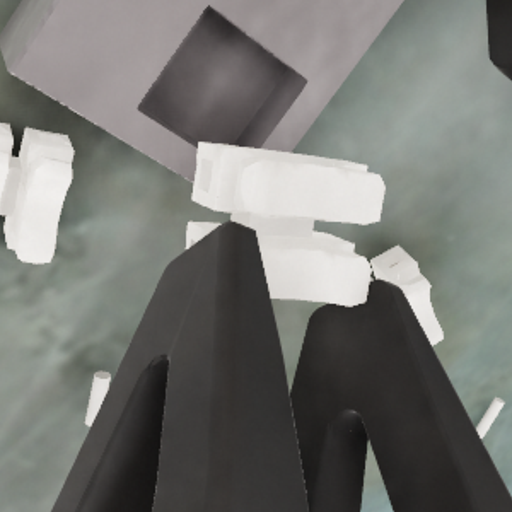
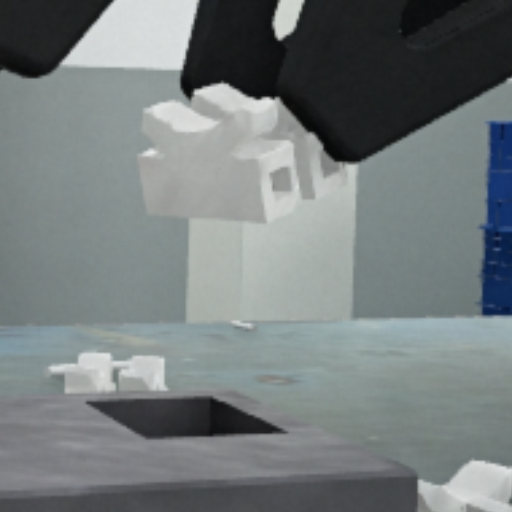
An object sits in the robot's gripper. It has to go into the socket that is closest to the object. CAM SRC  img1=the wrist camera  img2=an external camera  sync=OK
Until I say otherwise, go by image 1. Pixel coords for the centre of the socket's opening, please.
[225, 94]

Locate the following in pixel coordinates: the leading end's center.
[259, 216]

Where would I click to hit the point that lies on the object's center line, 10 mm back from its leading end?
[296, 231]

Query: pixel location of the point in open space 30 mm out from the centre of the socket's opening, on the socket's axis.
[303, 166]

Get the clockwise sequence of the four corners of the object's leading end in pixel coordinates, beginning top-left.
[197, 140], [334, 158], [314, 285], [179, 278]

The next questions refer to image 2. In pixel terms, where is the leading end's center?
[246, 200]

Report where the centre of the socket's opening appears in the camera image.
[181, 416]

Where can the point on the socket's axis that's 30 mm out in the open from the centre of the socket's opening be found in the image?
[188, 177]

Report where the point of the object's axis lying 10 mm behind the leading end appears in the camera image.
[234, 124]

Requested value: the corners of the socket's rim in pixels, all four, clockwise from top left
[82, 401], [211, 396], [290, 432], [146, 439]

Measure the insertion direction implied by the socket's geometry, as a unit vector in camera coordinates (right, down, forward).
[-0.02, 1.00, 0.05]

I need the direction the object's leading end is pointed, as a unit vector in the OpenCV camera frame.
[0.20, 0.96, 0.20]

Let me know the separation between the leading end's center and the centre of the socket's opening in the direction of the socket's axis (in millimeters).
27.1

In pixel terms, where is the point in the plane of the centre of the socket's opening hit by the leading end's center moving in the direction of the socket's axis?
[239, 411]

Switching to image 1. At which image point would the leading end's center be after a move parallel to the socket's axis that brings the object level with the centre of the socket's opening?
[198, 143]

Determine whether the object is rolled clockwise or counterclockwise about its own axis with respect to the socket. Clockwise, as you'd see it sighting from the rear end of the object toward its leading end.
Counterclockwise

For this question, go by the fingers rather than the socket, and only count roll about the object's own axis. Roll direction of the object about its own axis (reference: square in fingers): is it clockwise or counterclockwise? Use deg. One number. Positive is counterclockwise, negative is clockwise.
+15

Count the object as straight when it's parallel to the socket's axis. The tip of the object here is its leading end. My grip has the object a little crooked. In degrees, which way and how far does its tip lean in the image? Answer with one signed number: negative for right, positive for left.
5°

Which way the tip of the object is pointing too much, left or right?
It points too much to the left.

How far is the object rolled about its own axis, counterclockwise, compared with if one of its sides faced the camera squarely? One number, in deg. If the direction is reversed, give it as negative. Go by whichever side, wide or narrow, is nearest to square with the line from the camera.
+15

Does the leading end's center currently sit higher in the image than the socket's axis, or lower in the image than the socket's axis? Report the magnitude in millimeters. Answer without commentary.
7.4 mm lower

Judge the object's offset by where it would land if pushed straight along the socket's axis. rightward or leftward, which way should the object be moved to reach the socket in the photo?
rightward

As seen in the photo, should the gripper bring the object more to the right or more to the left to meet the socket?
It should bring it more to the right.

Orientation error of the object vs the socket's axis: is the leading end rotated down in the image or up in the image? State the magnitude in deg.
15° down

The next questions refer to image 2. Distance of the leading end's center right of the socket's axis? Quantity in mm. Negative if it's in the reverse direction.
+7.3

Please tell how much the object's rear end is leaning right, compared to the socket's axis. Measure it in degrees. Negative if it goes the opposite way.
-11

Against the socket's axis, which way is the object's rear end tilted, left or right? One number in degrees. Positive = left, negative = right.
+11

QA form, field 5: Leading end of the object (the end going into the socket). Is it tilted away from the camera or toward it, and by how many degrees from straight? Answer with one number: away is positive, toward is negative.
11°

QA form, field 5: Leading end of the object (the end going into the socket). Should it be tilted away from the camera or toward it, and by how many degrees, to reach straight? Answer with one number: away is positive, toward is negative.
-11°
